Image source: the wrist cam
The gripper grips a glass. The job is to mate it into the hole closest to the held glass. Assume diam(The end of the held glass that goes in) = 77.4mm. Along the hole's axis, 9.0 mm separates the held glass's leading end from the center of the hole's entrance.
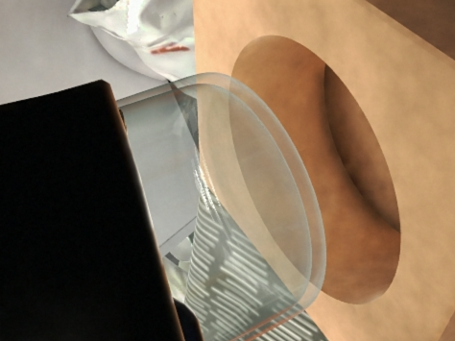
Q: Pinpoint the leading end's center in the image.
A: x=257, y=189
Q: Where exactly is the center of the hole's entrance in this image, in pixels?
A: x=300, y=175
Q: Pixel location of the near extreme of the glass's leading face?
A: x=310, y=166
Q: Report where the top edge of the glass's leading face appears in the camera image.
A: x=211, y=81
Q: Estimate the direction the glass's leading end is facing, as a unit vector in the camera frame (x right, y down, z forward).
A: [0.89, -0.38, 0.23]
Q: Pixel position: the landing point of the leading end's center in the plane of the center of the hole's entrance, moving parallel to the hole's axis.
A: x=283, y=178
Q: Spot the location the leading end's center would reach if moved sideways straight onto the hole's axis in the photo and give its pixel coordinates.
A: x=273, y=187
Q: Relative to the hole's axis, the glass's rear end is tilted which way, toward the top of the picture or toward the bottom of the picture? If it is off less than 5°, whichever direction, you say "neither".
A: neither
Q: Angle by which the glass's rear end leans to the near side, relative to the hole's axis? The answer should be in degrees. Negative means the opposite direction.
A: -0.1
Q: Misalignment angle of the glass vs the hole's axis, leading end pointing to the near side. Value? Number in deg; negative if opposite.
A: 0.1
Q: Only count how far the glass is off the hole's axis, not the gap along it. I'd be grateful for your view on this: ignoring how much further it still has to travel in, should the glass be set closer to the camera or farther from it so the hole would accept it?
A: closer
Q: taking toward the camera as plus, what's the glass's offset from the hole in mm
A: -11 mm
